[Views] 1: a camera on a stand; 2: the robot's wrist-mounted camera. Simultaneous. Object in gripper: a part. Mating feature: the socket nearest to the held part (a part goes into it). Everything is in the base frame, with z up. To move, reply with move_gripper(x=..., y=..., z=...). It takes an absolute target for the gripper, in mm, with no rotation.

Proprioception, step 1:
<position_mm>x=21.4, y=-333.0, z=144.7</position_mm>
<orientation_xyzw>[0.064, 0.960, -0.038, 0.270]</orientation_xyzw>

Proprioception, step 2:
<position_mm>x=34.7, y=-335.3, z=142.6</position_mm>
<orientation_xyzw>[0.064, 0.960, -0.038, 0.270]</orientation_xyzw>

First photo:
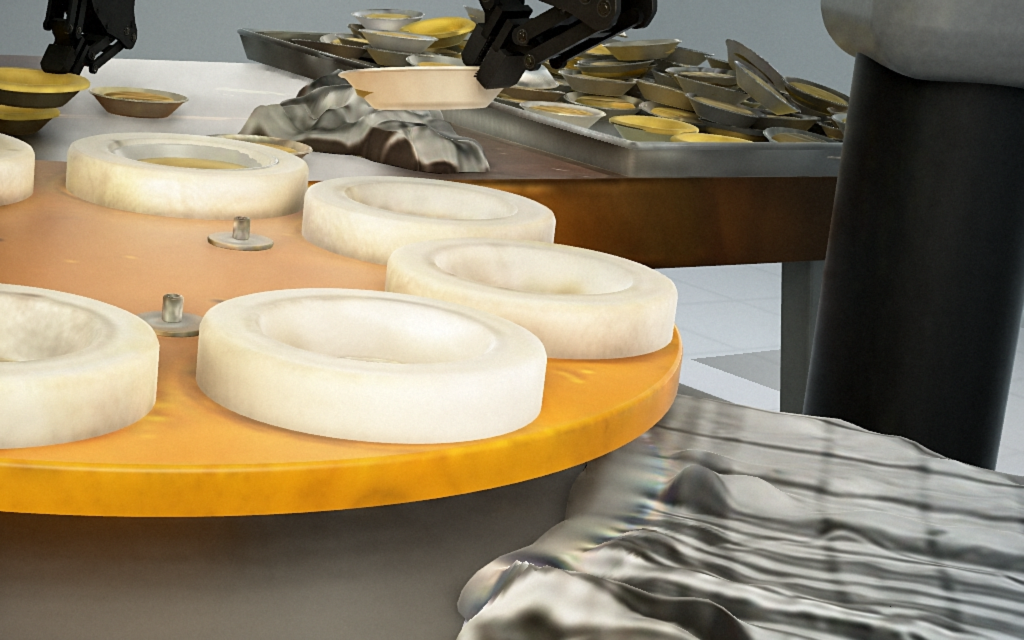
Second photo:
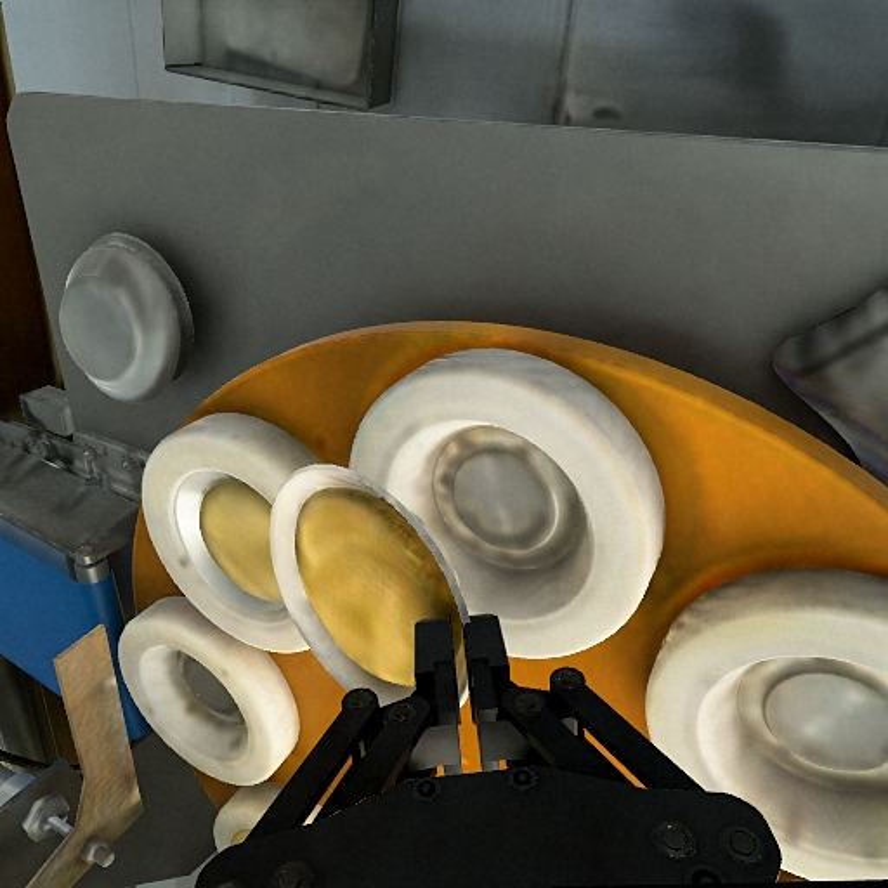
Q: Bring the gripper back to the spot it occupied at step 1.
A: move_gripper(x=21.4, y=-333.0, z=144.7)
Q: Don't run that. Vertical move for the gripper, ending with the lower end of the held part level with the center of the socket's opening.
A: move_gripper(x=34.7, y=-335.3, z=105.1)
